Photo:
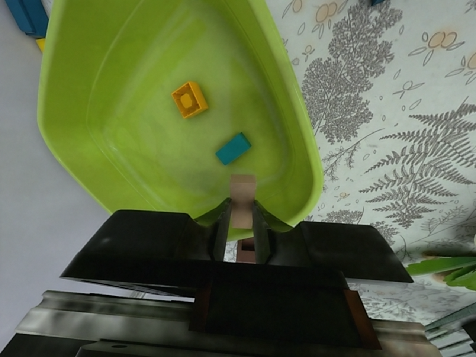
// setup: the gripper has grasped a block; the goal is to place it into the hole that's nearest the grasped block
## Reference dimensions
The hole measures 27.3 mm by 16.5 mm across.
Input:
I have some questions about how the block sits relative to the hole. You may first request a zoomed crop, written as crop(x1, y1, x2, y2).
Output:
crop(180, 160, 310, 290)
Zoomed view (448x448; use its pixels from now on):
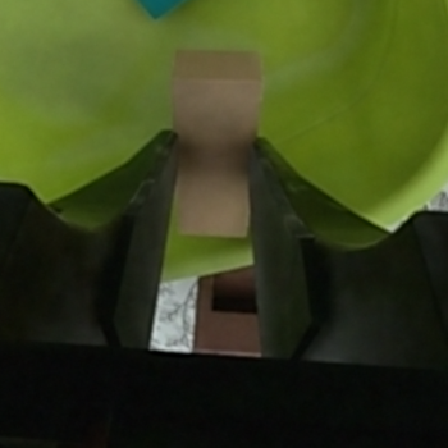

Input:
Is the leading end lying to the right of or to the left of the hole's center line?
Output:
left

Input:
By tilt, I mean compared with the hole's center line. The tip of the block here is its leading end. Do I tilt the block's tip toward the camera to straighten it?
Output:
No.

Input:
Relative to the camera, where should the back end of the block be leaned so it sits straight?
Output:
Toward the camera

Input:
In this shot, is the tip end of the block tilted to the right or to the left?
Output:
It's tilted to the left.

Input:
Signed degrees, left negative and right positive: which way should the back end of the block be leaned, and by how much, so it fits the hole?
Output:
-2°

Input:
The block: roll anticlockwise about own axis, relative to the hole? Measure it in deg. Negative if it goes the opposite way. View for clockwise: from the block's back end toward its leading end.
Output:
1

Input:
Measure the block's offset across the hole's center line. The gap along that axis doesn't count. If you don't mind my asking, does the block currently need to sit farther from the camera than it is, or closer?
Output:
closer

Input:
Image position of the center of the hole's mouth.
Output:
[238, 294]

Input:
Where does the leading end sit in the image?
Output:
[212, 219]

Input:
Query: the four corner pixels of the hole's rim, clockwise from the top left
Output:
[211, 275], [267, 278], [267, 315], [209, 311]

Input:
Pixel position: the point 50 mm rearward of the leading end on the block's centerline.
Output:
[215, 126]

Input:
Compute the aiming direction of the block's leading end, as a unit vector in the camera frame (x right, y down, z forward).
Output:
[0.00, 0.78, 0.62]

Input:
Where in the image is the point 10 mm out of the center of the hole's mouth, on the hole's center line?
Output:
[239, 286]

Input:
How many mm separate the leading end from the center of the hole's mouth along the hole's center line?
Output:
71.0 mm

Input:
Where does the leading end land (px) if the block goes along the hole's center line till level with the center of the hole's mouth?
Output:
[215, 289]
